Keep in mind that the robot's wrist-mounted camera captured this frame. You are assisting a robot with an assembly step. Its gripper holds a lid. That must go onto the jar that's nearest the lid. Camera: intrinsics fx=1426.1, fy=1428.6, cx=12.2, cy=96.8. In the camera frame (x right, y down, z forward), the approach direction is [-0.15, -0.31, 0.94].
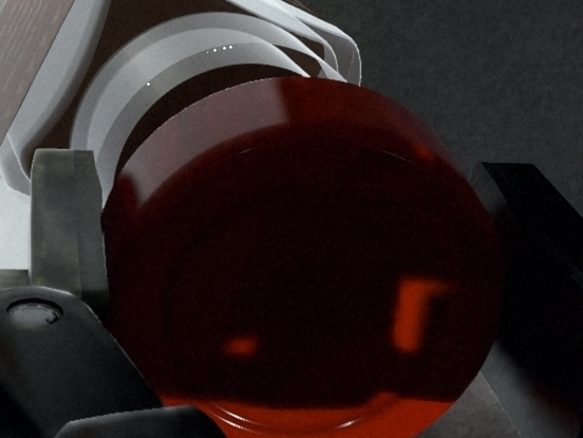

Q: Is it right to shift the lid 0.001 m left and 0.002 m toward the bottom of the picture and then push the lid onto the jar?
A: No. That move goes the wrong way. Tilt the lid's tail end 8.0 degrees right and 3.7 degrees toward the top of the picture, pivoting on its leading end. Shift the lid 0.001 m left and 0.002 m toward the top of the picture. Then slide it straight on.

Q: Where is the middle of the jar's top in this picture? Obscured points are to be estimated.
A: (238, 187)

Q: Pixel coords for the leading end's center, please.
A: (282, 251)

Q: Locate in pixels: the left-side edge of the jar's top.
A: (90, 196)

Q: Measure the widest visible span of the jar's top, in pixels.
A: 301 px

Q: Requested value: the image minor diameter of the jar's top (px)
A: 266 px

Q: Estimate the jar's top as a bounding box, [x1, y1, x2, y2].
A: [92, 44, 381, 322]

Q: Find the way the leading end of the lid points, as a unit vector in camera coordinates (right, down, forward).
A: [-0.01, -0.38, 0.93]

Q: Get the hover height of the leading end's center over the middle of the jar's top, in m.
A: 0.016 m

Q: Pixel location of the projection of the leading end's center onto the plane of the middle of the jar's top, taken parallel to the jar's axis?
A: (243, 200)
